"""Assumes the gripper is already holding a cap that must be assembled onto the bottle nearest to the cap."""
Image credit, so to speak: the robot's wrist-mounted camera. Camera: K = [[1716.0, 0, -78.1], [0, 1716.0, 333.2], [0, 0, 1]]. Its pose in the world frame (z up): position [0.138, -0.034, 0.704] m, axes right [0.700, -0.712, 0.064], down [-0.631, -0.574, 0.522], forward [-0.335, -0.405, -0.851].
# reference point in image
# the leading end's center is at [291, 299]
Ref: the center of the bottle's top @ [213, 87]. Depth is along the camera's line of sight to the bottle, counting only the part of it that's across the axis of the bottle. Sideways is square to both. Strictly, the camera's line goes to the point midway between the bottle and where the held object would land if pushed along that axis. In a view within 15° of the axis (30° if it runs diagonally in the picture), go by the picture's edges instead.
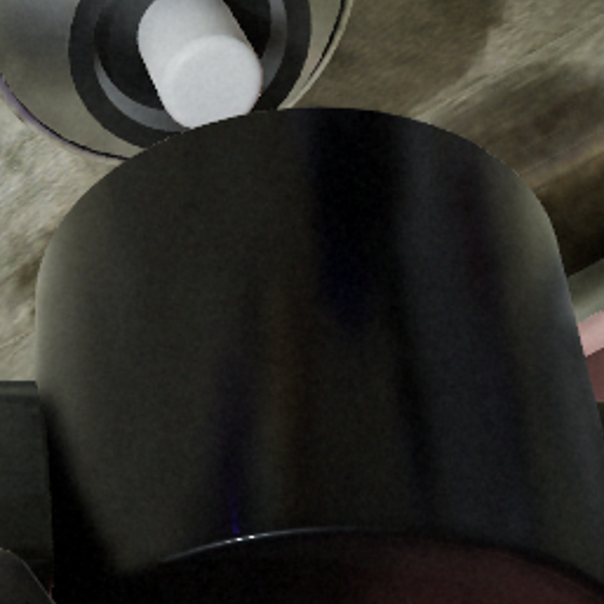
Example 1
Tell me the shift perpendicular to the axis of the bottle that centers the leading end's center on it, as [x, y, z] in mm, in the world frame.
[5.0, 7.1, 0.0]

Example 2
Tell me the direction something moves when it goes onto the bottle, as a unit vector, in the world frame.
[0.00, 0.00, -1.00]

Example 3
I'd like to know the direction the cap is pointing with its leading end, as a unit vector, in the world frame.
[0.29, 0.11, -0.95]

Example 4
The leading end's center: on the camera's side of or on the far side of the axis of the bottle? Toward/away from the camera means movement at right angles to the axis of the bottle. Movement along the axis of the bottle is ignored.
Far side

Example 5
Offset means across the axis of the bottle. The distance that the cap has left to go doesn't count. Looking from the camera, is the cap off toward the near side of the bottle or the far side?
Far side

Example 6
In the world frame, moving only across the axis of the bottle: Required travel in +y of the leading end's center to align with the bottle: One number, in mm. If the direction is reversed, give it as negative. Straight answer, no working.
7

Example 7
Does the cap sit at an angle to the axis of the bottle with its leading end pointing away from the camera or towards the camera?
Towards

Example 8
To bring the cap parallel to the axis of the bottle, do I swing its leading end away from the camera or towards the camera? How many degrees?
11.4° away
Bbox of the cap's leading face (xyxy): [35, 103, 558, 456]
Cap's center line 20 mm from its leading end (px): [307, 456]
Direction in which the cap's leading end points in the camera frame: [0.07, -0.74, 0.66]
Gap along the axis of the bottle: 34 mm
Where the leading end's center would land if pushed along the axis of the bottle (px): [220, 154]
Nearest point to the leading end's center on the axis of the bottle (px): [285, 224]
